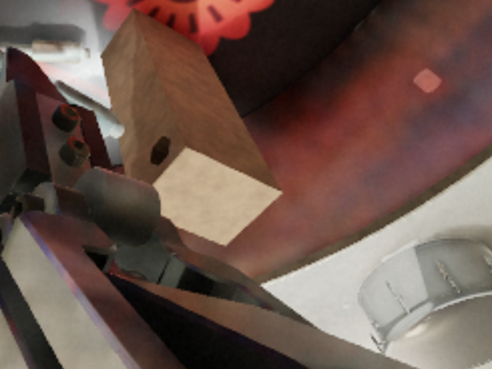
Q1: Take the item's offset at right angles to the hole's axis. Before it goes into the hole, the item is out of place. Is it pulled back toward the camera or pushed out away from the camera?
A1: Pushed out
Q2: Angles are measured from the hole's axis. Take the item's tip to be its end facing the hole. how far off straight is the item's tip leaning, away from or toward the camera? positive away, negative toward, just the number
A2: -8°
